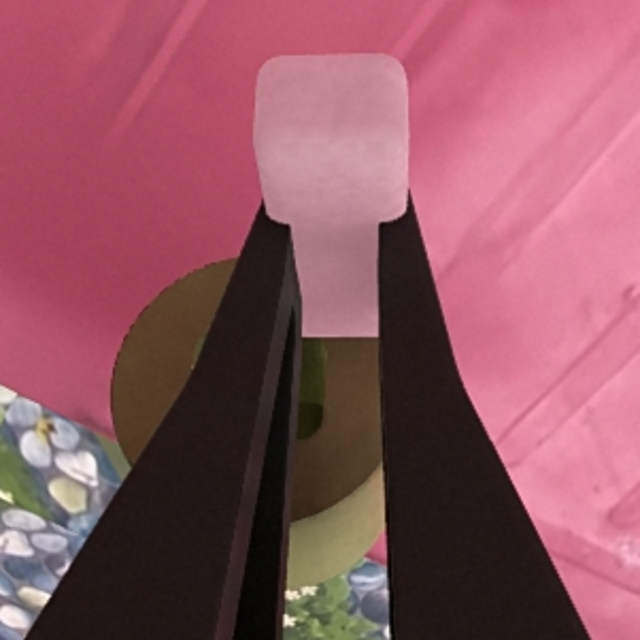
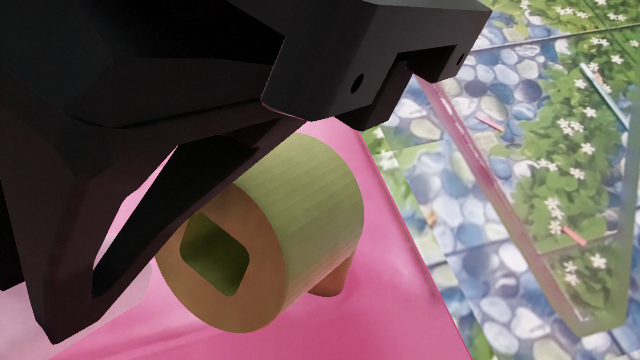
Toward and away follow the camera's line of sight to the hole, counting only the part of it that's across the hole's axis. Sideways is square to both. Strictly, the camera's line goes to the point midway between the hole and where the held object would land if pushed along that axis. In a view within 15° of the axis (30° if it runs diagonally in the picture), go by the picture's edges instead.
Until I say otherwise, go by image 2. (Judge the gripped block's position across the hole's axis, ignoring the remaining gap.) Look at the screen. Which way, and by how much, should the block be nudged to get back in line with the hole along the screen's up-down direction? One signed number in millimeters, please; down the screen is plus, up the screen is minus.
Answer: +8.4 mm

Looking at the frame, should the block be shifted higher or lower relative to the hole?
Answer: Lower

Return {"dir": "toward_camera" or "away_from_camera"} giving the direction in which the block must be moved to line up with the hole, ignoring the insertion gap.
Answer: {"dir": "toward_camera"}

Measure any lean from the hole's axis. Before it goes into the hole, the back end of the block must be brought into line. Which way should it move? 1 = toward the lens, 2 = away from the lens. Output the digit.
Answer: 2

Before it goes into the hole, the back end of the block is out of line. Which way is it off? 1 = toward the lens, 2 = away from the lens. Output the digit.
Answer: 1

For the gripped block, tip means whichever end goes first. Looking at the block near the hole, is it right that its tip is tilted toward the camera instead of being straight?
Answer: No

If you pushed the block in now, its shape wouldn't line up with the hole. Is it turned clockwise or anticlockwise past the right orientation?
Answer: It's turned anticlockwise past it.
